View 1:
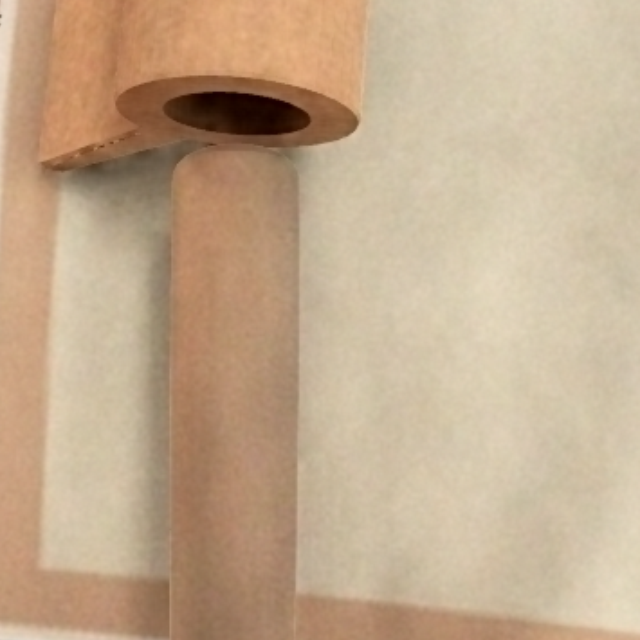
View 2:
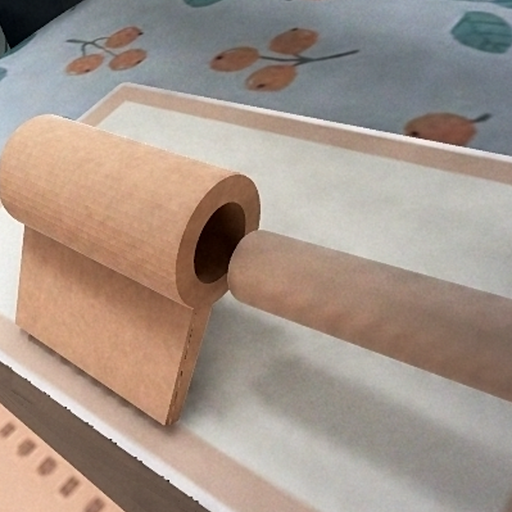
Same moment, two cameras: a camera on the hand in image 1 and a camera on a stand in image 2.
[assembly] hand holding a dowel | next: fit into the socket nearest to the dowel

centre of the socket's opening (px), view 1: [236, 114]
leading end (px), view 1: [236, 148]
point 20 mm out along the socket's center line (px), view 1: [223, 262]
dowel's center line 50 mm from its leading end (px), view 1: [233, 521]
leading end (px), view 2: [237, 261]
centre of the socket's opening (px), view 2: [220, 243]
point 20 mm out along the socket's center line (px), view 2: [302, 276]
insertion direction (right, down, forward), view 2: [-0.74, -0.37, 0.57]
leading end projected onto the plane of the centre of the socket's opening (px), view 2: [224, 256]
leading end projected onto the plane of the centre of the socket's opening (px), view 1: [238, 124]

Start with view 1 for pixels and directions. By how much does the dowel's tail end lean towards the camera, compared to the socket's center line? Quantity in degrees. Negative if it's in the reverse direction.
1

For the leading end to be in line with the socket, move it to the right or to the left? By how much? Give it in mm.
left, 0.3 mm

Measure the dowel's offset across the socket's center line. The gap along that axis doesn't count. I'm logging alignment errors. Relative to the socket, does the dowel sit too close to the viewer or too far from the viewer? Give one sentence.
It sits too far from the viewer.

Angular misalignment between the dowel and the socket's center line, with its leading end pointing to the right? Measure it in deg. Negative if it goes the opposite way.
-4

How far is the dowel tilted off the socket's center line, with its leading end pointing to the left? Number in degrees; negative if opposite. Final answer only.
4

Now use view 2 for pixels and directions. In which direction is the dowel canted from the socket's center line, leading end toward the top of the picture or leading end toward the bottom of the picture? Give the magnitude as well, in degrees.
down, 4°

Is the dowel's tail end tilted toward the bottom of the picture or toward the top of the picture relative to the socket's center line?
up
